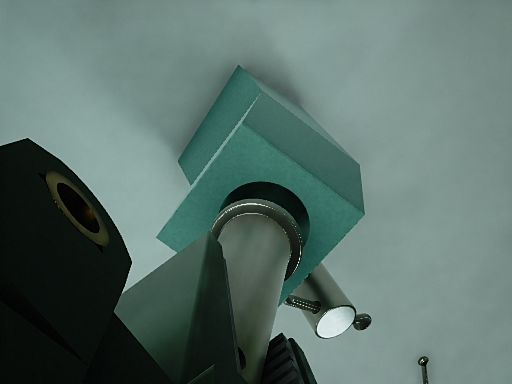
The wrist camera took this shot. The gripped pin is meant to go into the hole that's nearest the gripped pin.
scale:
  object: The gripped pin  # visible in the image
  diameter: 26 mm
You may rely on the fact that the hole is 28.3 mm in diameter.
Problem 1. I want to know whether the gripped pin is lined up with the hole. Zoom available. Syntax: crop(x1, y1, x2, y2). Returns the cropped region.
crop(170, 100, 380, 310)
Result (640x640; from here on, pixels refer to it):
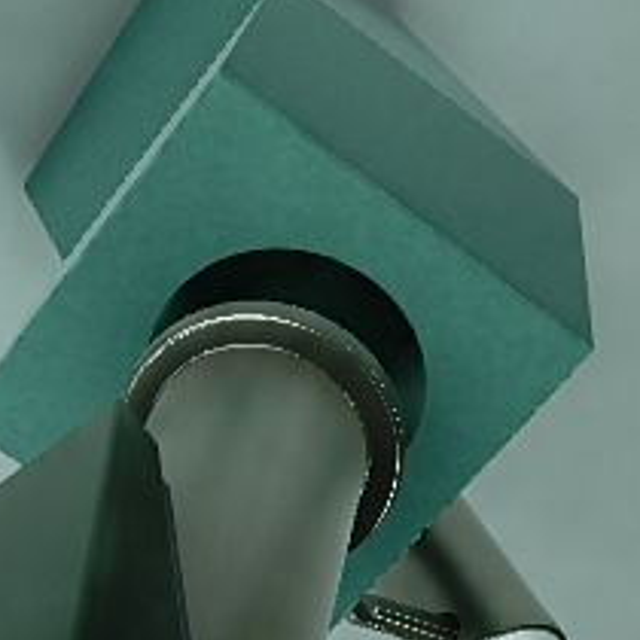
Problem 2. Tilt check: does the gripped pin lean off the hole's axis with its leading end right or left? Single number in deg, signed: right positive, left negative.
2
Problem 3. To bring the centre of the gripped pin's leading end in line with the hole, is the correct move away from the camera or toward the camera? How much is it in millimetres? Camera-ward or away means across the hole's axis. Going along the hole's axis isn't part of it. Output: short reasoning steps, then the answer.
Leading end at [263, 432], hole at [284, 380]
Gap along the axis ≈ 16.6 mm
Pushed straight in, it lands at [286, 356]
Its miss has a component of 23.1 px toward the camera
Scale that way ≈ 9.05 px/mm
Offset = 23.1 / 9.05 = 2.6 mm
=> Away, 2.6 mm
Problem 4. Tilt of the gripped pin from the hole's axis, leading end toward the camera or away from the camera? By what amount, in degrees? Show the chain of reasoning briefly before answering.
If it were straight, the gripped pin would be seen about 28° from end-on
It's seen about 27° from end-on
Its rear end leans 28 - 27 = 1° toward the camera, so its leading end points away from the camera
=> Away, 1°
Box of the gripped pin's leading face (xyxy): [123, 299, 406, 558]
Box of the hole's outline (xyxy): [145, 249, 425, 504]
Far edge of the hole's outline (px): [249, 498]
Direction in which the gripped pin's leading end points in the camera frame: [0.16, -0.35, 0.92]
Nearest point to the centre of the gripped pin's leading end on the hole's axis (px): [261, 457]
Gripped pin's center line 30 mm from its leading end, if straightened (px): [207, 615]
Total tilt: 2°
